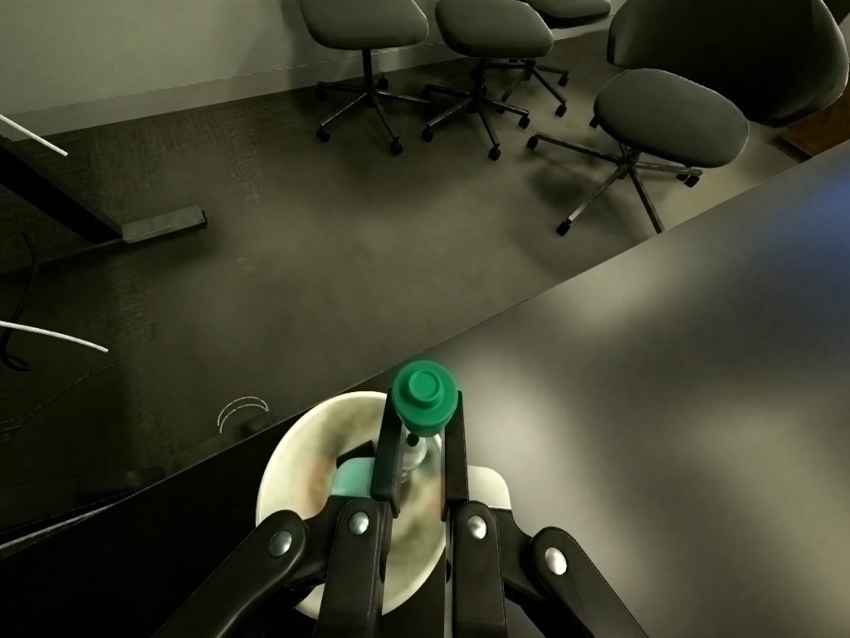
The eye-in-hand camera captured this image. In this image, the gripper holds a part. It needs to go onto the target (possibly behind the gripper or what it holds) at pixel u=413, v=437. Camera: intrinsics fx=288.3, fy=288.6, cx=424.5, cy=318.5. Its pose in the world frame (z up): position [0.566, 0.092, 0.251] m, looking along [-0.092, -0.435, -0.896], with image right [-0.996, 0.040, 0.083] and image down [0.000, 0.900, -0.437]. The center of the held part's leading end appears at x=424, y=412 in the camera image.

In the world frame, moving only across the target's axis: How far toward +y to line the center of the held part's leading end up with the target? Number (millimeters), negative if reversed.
6.2

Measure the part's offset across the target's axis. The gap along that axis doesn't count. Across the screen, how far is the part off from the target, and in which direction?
2.1 mm to the right

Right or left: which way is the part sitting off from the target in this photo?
right

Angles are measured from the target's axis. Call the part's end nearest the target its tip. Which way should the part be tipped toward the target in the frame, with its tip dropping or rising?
rising

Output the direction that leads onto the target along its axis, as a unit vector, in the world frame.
[0.00, 0.00, -1.00]

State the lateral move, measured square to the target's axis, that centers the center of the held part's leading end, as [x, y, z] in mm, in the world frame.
[2.4, 6.2, 0.0]

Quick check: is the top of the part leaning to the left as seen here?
Yes.

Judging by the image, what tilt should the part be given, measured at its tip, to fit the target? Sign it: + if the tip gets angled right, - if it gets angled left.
-4°

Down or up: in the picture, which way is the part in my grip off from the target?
up

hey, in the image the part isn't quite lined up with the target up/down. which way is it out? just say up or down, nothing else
up

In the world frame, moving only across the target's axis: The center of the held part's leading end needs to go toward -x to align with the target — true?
no

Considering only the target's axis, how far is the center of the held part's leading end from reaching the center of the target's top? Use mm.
Can't tell exactly when looking along the axis: about 21 to 35 mm. A look from the side would settle it.

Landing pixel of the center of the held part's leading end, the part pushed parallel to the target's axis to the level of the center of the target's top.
x=419, y=421

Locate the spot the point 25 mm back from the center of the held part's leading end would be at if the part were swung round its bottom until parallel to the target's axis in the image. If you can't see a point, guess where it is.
x=431, y=398
